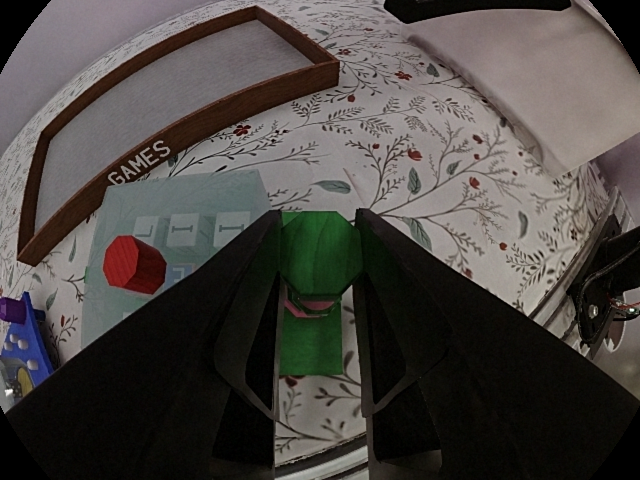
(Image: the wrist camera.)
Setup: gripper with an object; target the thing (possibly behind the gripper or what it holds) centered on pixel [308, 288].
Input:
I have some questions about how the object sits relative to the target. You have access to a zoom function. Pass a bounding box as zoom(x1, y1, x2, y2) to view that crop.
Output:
zoom(280, 240, 400, 360)
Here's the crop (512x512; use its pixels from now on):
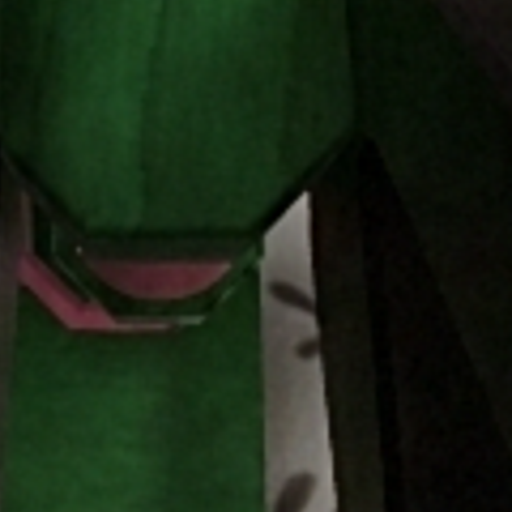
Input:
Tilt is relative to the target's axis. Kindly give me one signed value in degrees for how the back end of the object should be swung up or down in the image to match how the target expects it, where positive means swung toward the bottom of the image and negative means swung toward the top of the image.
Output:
+4°
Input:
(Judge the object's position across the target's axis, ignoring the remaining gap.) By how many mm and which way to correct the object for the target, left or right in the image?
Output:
4.5 mm left
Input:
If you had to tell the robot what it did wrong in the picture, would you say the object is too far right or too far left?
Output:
I'd say it's too far right.
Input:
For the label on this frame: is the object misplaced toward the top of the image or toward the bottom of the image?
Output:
Bottom
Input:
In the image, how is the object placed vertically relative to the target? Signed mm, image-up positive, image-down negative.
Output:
-4.4 mm
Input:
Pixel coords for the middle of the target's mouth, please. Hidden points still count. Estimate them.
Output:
(122, 205)
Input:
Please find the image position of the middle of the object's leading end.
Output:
(158, 229)
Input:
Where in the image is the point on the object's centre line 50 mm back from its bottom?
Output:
(164, 109)
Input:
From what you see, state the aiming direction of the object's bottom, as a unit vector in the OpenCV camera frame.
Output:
[-0.02, 0.37, 0.93]
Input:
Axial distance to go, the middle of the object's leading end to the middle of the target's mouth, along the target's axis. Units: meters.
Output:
Unclear when looking along the axis: about 0.0020 to 0.0170 m. A side view would help.
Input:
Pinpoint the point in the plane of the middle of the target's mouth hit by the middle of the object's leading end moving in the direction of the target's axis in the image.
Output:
(158, 239)
